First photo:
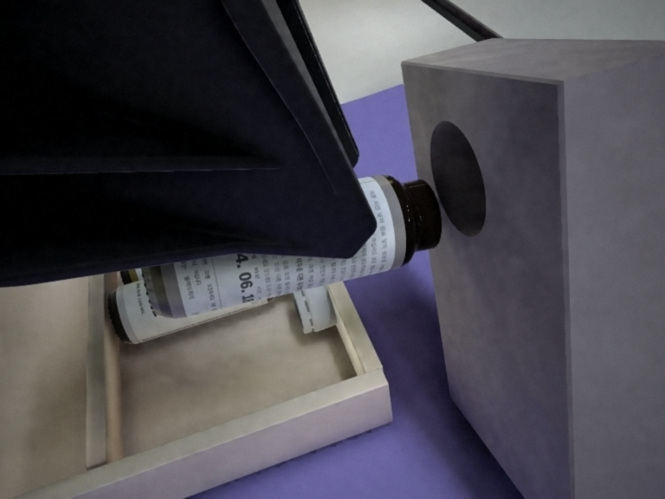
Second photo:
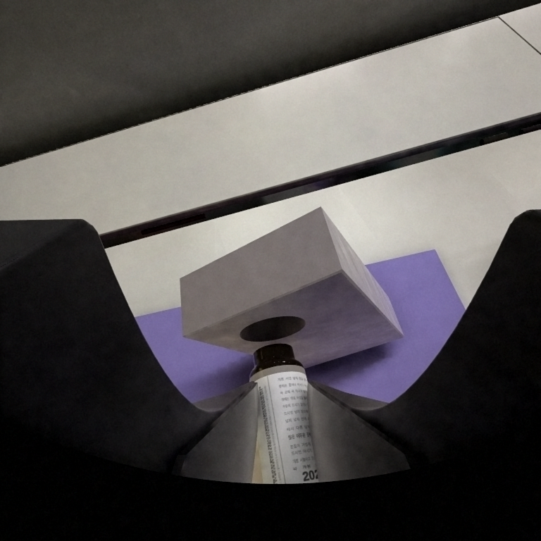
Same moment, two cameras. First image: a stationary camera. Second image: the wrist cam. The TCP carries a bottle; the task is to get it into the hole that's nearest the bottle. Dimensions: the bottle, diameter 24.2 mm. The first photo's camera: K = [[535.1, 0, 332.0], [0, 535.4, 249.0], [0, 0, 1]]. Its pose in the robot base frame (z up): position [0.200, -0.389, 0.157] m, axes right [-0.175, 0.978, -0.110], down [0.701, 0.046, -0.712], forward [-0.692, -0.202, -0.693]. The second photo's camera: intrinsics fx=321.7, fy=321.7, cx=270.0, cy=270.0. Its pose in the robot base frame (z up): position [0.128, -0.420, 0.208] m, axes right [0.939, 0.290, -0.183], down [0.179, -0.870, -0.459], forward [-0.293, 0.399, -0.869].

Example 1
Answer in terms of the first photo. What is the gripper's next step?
Swing the bottle's back end 5° down in the image and 6° away from the camera, pivoting on its leading end. Shift the bottle 6.0 mm up in the image and 10.0 mm toward the camera. Then slide it straight in.
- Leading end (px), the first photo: (424, 214)
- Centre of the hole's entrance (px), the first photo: (455, 180)
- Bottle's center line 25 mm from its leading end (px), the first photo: (333, 233)
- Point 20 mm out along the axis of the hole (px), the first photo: (378, 202)
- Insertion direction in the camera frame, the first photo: [0.95, -0.29, 0.14]
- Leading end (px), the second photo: (272, 352)
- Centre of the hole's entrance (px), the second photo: (272, 329)
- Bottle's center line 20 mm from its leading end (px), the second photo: (281, 397)
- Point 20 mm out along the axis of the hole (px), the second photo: (282, 377)
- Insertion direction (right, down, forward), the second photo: [-0.18, -0.85, 0.49]
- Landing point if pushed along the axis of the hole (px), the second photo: (270, 338)
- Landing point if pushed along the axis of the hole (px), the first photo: (447, 207)
